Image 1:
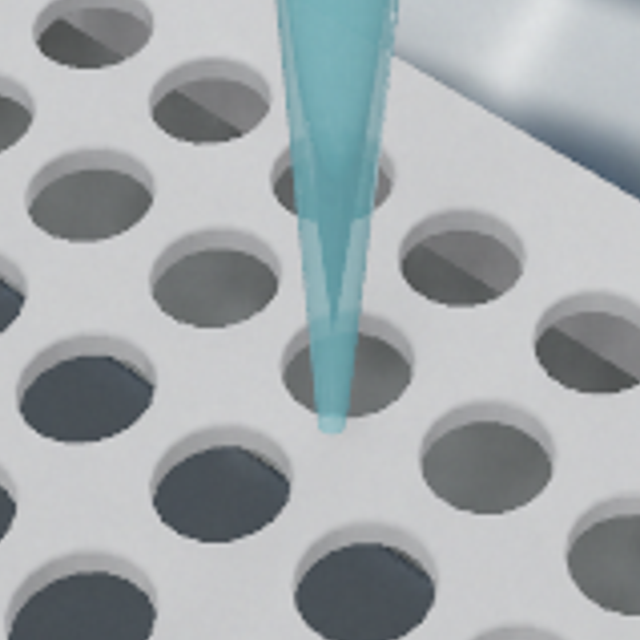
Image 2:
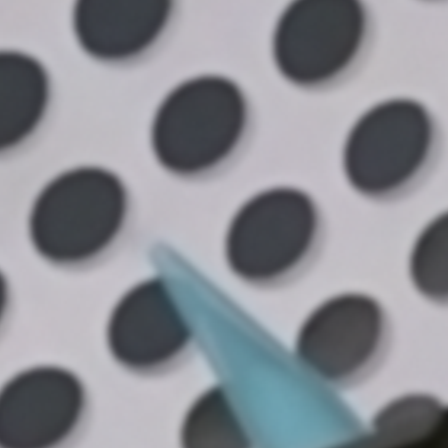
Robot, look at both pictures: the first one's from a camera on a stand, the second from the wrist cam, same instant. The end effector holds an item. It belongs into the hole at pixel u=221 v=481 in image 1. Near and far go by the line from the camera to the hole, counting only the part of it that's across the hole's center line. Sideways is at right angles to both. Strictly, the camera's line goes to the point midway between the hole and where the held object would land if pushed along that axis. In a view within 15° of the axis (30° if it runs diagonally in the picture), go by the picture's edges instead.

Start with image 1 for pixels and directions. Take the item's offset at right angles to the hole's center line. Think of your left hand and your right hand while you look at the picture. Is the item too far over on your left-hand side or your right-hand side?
It's too far over on the right-hand side.
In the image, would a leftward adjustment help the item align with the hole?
Yes
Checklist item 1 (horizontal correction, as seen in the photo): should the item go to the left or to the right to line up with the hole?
Left
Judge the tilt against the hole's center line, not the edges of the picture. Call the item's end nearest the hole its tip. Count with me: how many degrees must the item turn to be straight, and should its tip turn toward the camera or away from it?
3.9 degrees, away from the camera.
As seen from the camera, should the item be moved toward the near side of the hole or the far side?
near
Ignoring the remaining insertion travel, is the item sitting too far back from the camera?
Yes.
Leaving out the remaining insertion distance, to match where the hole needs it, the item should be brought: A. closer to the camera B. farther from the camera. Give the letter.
A
